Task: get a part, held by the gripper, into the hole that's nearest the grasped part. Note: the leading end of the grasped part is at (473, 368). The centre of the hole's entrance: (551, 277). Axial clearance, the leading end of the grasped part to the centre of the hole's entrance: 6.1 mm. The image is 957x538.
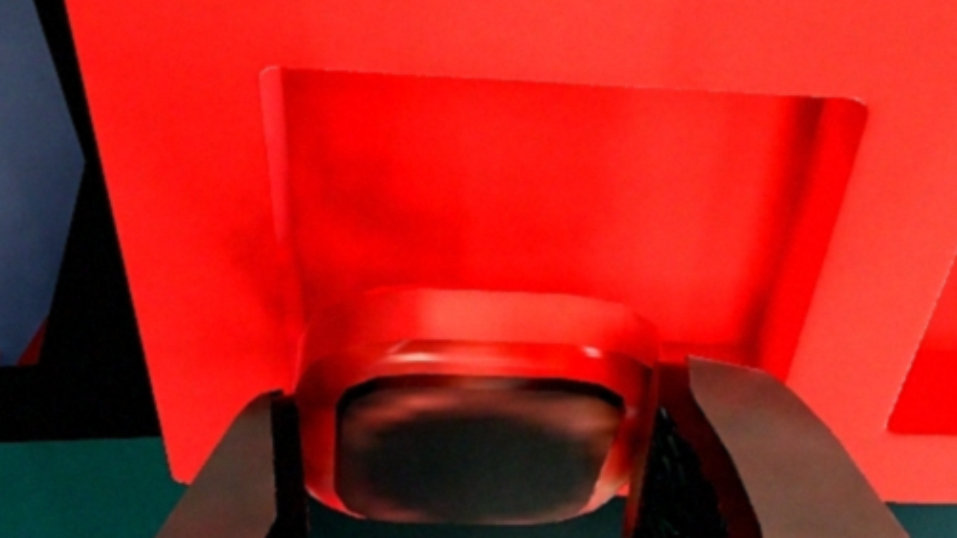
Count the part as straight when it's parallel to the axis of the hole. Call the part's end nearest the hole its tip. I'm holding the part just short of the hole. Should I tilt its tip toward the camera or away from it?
Away from the camera.

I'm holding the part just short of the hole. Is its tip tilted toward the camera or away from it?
Toward the camera.

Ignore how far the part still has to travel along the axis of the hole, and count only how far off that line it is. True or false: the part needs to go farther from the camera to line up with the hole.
False

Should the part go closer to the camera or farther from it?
Closer
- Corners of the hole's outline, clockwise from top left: (258, 68), (890, 99), (768, 432), (281, 420)
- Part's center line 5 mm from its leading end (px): (473, 417)
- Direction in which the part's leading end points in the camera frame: [-0.03, -0.83, 0.55]
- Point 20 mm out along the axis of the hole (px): (557, 459)
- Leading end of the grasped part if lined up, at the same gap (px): (553, 329)
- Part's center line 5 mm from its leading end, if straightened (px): (473, 413)
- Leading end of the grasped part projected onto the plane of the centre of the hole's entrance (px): (474, 317)
